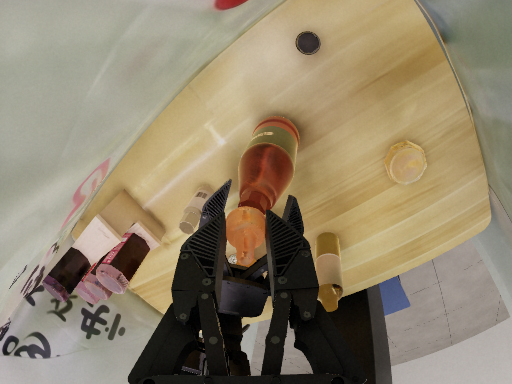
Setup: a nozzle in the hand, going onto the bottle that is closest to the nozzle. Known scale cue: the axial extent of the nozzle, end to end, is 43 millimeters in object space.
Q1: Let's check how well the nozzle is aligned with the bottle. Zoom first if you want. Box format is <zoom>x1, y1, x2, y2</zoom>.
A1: <zoom>190, 190, 290, 290</zoom>
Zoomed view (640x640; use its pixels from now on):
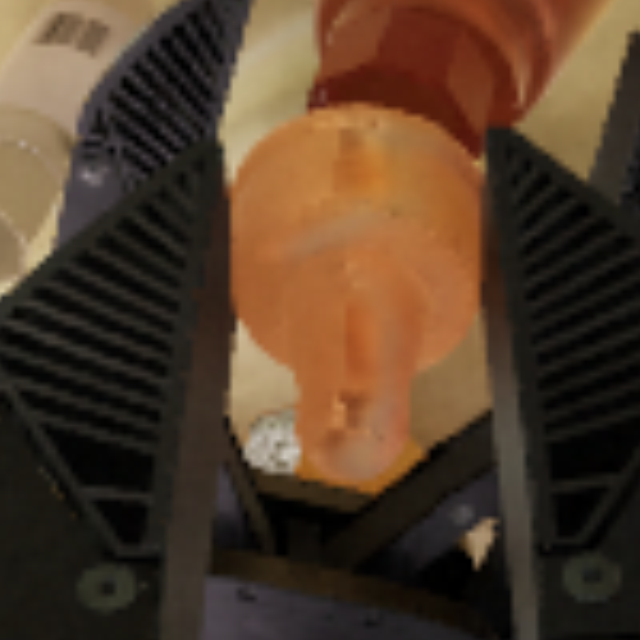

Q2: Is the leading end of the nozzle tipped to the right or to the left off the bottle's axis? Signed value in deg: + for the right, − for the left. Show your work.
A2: Leading end at (358, 211)
30 mm back along its center line: (355, 379)
If it were straight, that would be at (301, 380)
The difference has a component of 50.6 px to the right
At about 9.2 px/mm, that's 50.6 / 9.2 = 5.5 mm
Its back end leans asin(5.5 / 30) = 11° that way, so its leading end points to the left
Answer: -11

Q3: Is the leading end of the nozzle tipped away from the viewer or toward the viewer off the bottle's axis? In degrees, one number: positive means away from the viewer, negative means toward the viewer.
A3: 4

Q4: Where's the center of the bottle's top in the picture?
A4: (387, 139)

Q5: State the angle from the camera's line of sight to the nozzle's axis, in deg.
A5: 38

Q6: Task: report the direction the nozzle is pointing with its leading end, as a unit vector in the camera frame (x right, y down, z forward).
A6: [-0.02, -0.51, 0.86]

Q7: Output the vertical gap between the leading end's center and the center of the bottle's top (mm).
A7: 18.3

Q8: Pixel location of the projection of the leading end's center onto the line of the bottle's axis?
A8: (359, 225)

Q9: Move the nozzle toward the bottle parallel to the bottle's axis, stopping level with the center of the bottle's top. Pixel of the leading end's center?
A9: (387, 124)

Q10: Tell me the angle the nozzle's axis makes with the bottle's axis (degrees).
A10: 11
